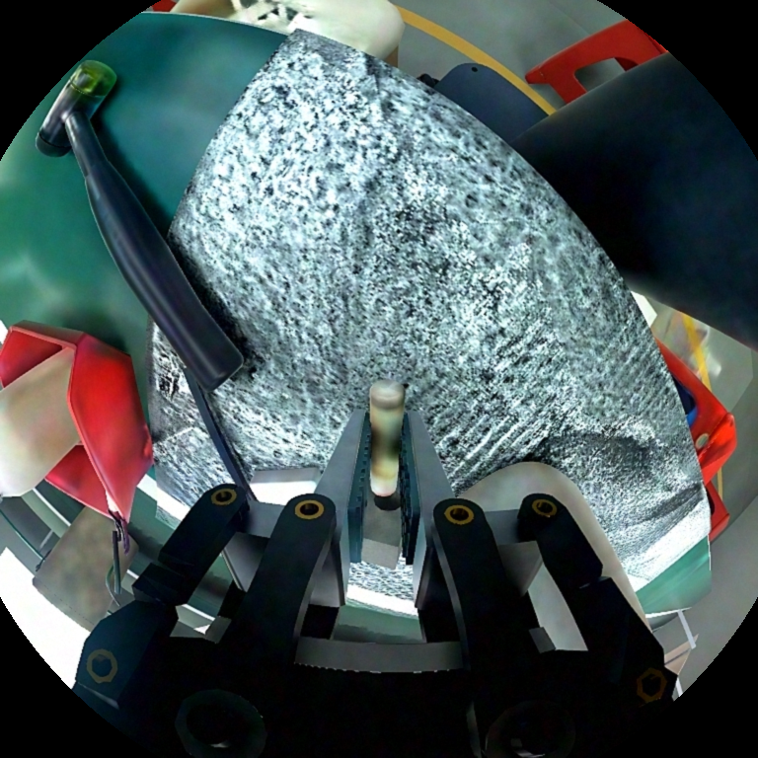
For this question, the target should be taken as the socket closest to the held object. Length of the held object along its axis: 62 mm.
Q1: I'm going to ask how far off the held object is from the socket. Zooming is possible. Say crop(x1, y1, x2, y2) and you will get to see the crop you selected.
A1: crop(310, 420, 430, 540)
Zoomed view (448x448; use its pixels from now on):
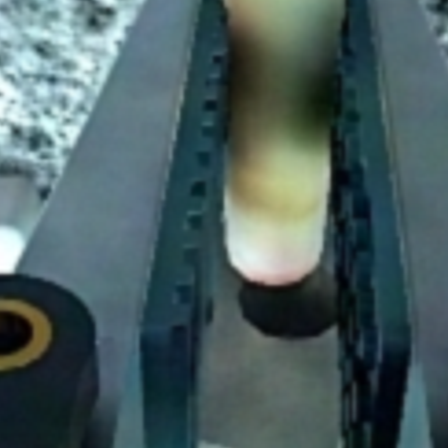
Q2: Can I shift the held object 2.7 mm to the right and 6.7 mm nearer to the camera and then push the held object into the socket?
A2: Not yet. Swing the held object's tail end 8 degrees further from the camera, pivoting on its leading end. Then make that move, and push it straight in.
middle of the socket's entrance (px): (292, 298)
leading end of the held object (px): (274, 250)
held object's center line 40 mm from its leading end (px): (283, 40)
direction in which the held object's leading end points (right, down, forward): [-0.01, 0.81, 0.58]
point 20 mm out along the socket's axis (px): (298, 190)
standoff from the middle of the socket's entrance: 1.9 mm
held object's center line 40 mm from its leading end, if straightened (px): (285, 5)
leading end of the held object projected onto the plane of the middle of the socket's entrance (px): (273, 259)
